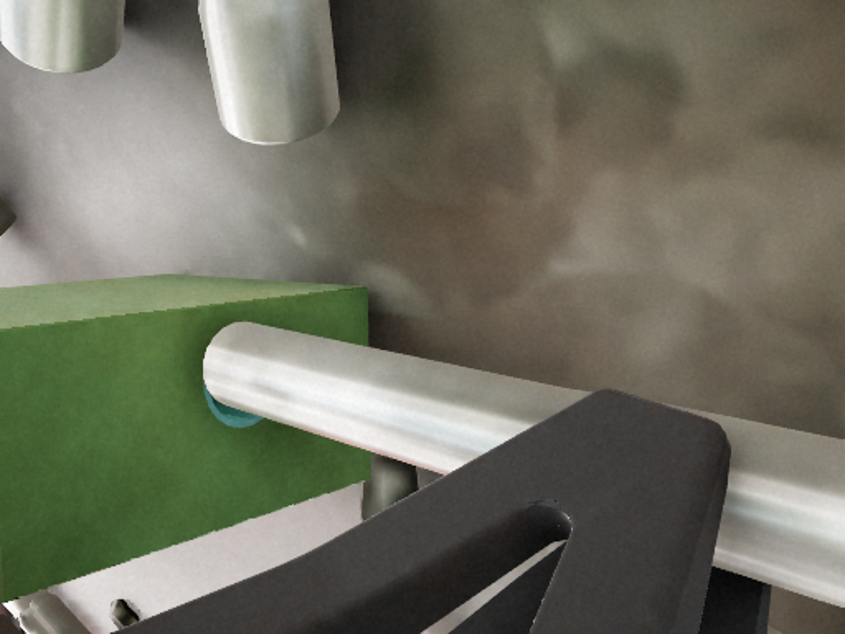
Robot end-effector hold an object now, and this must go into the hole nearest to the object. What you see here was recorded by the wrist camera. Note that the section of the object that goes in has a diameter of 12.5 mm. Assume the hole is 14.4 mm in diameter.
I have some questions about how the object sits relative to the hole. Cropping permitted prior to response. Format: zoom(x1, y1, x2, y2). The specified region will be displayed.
zoom(50, 220, 440, 610)
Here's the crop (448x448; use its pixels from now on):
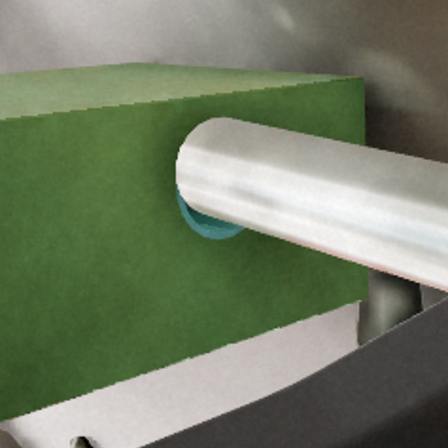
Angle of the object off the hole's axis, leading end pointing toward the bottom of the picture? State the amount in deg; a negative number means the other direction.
-4
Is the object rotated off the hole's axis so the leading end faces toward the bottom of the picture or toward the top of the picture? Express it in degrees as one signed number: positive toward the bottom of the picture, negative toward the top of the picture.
-4
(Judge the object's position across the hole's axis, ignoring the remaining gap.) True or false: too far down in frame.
False
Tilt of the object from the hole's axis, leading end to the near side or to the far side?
far side
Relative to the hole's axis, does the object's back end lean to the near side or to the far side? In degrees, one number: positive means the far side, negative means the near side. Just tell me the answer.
-6
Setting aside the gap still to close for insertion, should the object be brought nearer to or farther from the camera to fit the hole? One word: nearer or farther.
farther
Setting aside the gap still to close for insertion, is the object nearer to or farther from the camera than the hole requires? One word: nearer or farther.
nearer
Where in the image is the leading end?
[211, 164]
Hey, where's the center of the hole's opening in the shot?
[224, 178]
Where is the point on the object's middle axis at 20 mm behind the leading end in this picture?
[309, 190]
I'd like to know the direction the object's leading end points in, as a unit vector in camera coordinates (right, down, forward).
[-0.70, -0.12, 0.70]
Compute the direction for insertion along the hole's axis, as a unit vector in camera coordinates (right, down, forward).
[-0.78, -0.07, 0.62]
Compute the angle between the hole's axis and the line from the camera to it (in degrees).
42
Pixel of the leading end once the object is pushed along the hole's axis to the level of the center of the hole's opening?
[193, 161]
